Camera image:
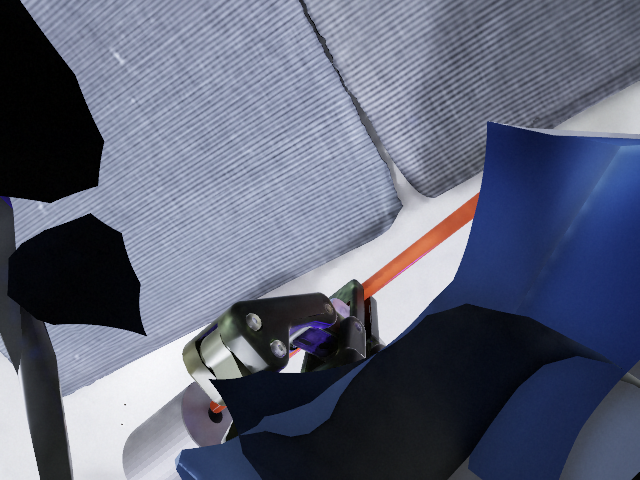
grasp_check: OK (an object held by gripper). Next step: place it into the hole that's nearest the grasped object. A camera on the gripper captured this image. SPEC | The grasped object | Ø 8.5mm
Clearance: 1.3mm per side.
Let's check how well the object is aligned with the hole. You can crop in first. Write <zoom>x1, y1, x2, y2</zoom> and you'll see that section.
<zoom>160, 350, 260, 450</zoom>
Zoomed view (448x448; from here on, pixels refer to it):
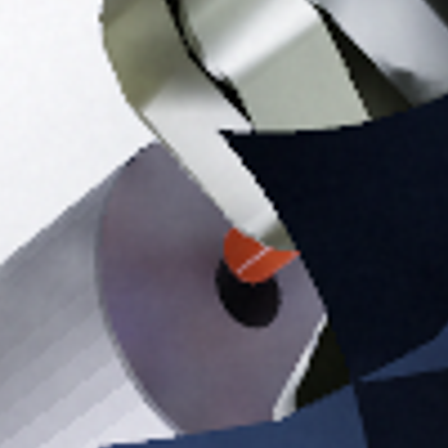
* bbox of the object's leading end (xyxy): [222, 225, 271, 283]

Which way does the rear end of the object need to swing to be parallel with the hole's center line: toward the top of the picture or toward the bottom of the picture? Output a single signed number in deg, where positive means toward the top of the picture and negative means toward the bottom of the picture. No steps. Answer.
0
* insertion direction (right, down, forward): [-0.73, 0.62, 0.29]
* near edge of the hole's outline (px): (224,307)
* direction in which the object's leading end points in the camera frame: [-0.73, 0.62, 0.29]
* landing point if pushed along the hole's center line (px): (240,259)
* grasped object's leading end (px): (247,254)
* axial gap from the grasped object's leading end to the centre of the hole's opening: 1 mm
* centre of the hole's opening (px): (248,288)
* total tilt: 0°
